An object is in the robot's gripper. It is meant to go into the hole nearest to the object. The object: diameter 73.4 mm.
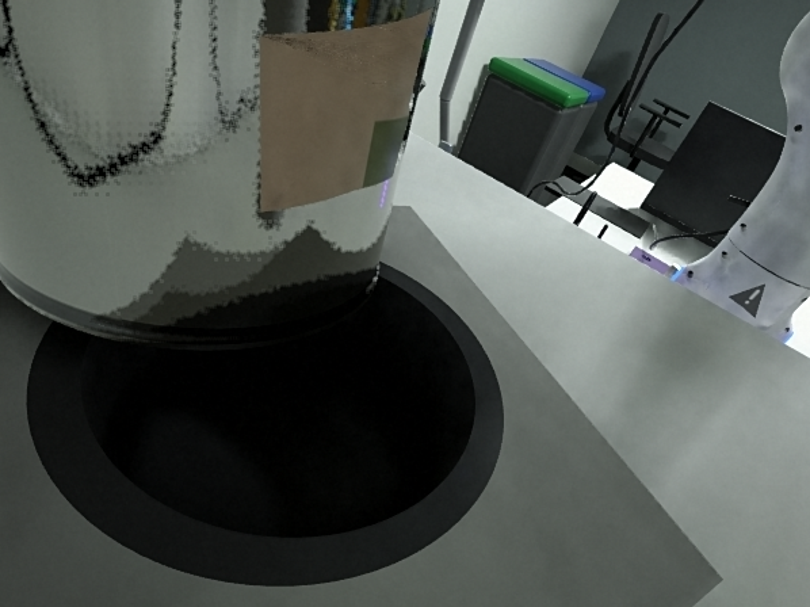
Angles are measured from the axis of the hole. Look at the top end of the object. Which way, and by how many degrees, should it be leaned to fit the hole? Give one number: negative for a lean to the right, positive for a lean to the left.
-2°
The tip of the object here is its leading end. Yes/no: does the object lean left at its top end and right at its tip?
yes
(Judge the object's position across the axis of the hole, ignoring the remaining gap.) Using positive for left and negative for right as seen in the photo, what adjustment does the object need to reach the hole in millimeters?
-21 mm
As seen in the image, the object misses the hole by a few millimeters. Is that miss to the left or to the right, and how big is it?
To the left, 21 mm
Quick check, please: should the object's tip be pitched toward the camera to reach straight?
No
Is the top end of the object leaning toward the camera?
No
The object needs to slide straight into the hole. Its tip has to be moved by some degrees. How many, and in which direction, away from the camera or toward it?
5 degrees, away from the camera.
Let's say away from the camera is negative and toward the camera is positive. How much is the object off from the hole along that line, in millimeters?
-26 mm
